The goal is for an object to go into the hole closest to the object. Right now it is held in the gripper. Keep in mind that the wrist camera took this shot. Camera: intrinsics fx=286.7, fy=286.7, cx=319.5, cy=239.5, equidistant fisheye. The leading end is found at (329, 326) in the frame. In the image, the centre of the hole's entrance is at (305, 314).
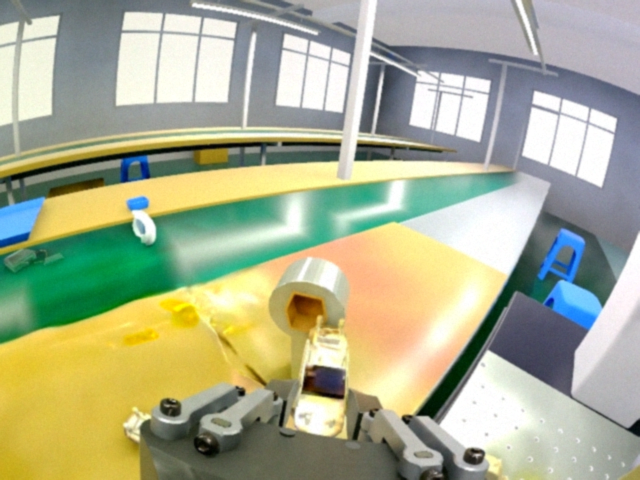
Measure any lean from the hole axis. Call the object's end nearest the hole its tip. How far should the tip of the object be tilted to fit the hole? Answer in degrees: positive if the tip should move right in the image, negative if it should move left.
+6°
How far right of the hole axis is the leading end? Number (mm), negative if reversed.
19.7
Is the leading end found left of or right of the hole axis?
right
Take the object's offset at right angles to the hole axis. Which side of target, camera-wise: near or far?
Far.
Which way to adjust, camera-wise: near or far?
Near.
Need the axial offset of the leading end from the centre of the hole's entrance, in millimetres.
1.1
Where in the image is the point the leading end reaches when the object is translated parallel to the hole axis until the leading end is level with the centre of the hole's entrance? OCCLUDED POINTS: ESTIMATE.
(329, 325)
